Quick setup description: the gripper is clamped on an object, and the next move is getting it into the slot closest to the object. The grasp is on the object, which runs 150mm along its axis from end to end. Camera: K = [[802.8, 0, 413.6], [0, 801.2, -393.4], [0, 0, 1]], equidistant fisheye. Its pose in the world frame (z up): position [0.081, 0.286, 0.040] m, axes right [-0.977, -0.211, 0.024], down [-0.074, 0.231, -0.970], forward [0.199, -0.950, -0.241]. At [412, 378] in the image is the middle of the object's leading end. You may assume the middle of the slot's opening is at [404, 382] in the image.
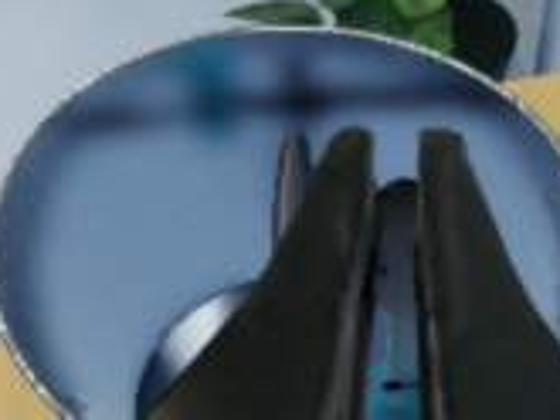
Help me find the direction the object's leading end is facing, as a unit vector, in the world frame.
[0.01, -0.19, -0.98]
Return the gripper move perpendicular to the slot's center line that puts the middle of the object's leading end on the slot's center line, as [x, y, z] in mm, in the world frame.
[2.0, 0.7, 0.2]
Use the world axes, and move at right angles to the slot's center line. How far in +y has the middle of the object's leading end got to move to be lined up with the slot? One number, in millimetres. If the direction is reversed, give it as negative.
+0.7
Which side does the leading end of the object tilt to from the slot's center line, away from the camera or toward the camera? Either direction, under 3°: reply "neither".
Away
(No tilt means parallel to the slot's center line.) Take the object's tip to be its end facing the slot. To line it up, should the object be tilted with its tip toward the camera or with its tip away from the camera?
Tilt it 28° with its tip toward the camera.
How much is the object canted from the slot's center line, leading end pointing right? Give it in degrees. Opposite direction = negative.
+2
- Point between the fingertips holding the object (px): [397, 157]
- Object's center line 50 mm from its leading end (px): [411, 344]
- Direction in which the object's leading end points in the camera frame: [0.00, 0.91, 0.42]
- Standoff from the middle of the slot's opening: 1.9 mm
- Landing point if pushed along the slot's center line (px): [412, 381]
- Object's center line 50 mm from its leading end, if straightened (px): [428, 262]
